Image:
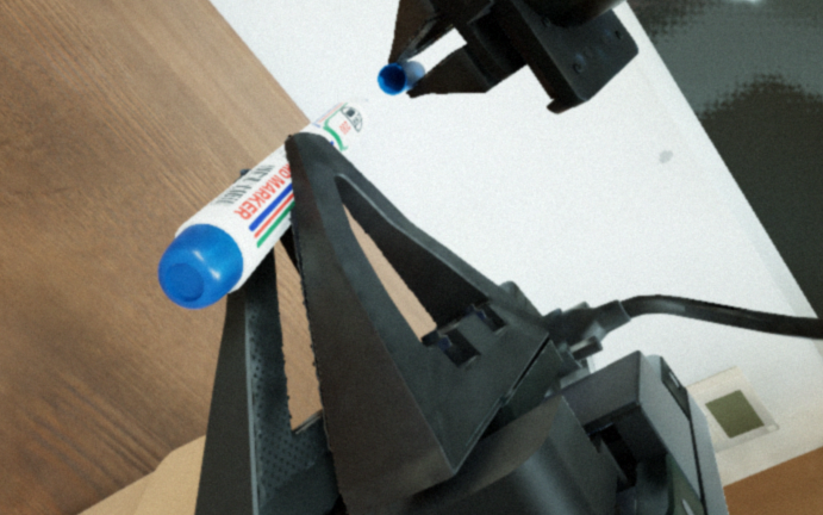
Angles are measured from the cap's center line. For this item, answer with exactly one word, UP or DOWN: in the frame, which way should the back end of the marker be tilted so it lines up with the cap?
UP
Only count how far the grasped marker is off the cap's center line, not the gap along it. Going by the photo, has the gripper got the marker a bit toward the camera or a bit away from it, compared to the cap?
A bit away from the camera, 5 mm.
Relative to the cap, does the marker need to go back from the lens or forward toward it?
Forward toward the lens, 5 mm.
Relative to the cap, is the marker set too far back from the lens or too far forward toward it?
Too far back from the lens, 5 mm.
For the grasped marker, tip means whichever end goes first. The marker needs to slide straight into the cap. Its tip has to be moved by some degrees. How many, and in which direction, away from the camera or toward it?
5 degrees, toward the camera.
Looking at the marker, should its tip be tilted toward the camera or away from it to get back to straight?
toward
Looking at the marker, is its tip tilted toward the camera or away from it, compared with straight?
away
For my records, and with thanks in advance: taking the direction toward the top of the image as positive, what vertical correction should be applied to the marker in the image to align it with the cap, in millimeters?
+6 mm
